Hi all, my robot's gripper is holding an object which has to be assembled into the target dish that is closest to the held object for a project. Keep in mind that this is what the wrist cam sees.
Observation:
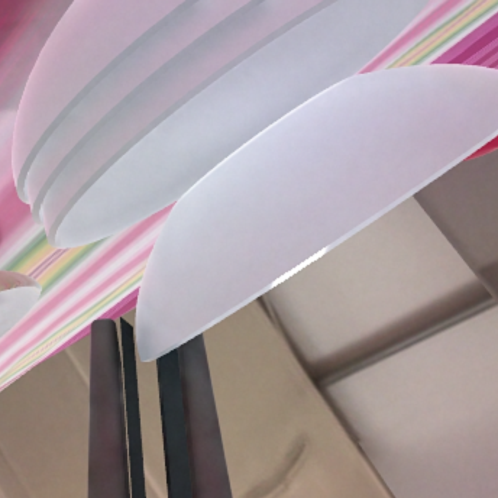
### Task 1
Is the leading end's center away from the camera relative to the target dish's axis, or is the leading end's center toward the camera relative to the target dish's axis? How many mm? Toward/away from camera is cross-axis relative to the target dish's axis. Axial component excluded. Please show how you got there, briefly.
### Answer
Leading end at (263, 146), target dish at (241, 122)
Gap along the axis ≈ 5.2 mm
Pushed straight in, it lands at (247, 123)
Its miss has a component of 4.1 px away from the camera
Scale that way ≈ 0.95 px/mm
Offset = 4.1 / 0.95 = 4.3 mm
Final answer: 4.3 mm away
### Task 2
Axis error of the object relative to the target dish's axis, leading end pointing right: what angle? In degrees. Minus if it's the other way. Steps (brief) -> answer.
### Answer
Leading end at (263, 146)
10 mm back along its center line: (297, 192)
If it were straight, that would be at (296, 193)
The difference has a component of 0.8 px right
At about 5.9 px/mm, that's 0.8 / 5.9 = 0.1 mm
Its rear end leans asin(0.1 / 10) = 1° that way, so its leading end points left
Final answer: -1
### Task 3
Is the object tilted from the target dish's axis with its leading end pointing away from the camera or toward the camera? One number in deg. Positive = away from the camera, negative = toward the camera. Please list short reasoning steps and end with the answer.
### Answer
If it were straight, the object would be seen about 83° from end-on
It's seen about 84° from end-on
Its rear end leans 84 - 83 = 1° away from the camera, so its leading end points toward the camera
Final answer: -1
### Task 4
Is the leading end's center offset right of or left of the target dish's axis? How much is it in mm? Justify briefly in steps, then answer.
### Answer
Leading end at (263, 146), target dish at (241, 122)
Gap along the axis ≈ 5.2 mm
Pushed straight in, it lands at (247, 123)
Its miss has a component of 4.6 px right
Scale that way ≈ 5.91 px/mm
Offset = 4.6 / 5.91 = 0.8 mm
Final answer: 0.8 mm right
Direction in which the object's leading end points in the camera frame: [-0.56, -0.82, 0.11]
